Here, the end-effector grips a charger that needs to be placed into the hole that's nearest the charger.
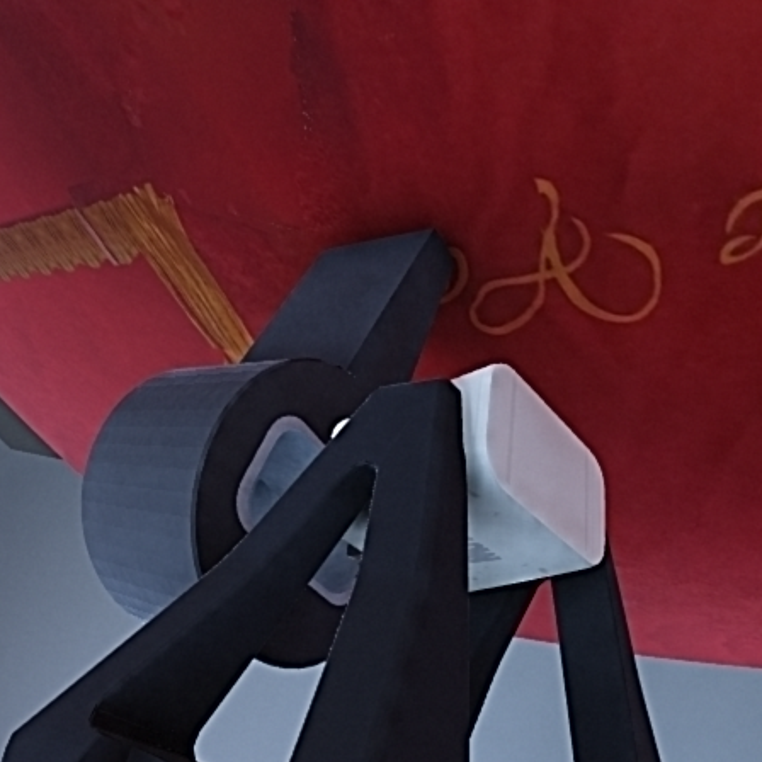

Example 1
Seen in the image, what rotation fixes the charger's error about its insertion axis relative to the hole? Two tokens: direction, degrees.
clockwise 5
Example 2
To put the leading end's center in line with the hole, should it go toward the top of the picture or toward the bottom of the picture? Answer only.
Up
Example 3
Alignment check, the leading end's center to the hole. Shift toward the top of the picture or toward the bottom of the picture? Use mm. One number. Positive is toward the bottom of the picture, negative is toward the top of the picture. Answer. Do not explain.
-2.4
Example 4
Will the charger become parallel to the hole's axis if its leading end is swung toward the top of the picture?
Yes
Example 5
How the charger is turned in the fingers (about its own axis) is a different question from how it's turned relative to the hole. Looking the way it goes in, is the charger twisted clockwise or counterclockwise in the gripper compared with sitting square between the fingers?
It's twisted clockwise in the gripper.
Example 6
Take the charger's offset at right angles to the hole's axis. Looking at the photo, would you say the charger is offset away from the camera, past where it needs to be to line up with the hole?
No
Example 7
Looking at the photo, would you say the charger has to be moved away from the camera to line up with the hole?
Yes
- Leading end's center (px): (327, 529)
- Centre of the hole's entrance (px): (317, 515)
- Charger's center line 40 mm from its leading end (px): (519, 478)
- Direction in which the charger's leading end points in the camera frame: [-0.79, 0.32, 0.52]
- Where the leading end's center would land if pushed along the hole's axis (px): (285, 524)
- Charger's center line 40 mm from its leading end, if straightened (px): (530, 546)
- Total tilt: 15°
